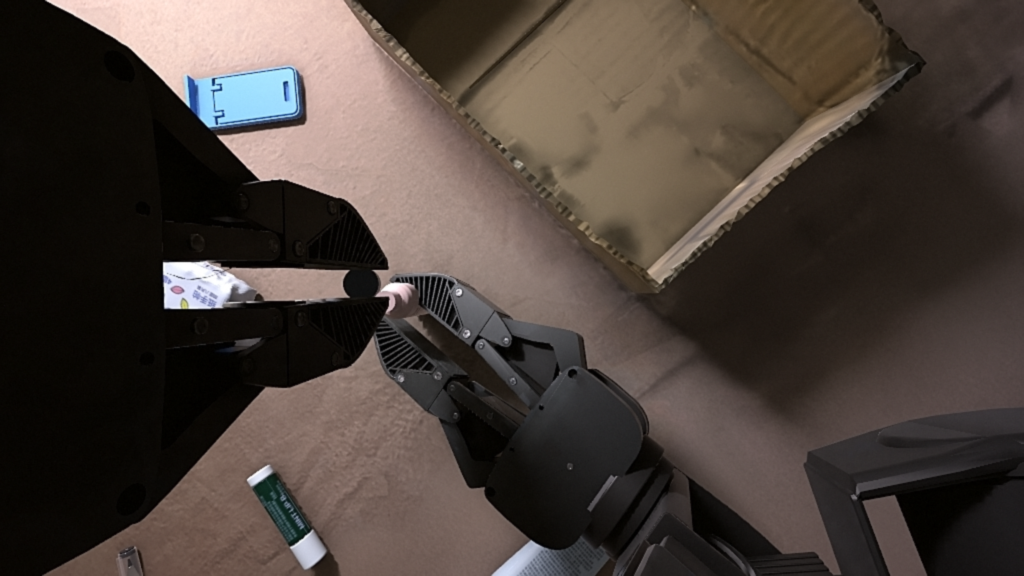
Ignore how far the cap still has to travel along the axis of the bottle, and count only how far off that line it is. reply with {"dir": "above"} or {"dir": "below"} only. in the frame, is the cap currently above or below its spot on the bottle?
{"dir": "above"}
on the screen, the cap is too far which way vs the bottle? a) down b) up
b
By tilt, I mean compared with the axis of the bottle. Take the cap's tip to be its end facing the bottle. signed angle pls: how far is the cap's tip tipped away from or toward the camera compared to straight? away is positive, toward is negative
+17°
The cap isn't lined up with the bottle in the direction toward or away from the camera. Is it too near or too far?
Too far
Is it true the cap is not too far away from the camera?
No
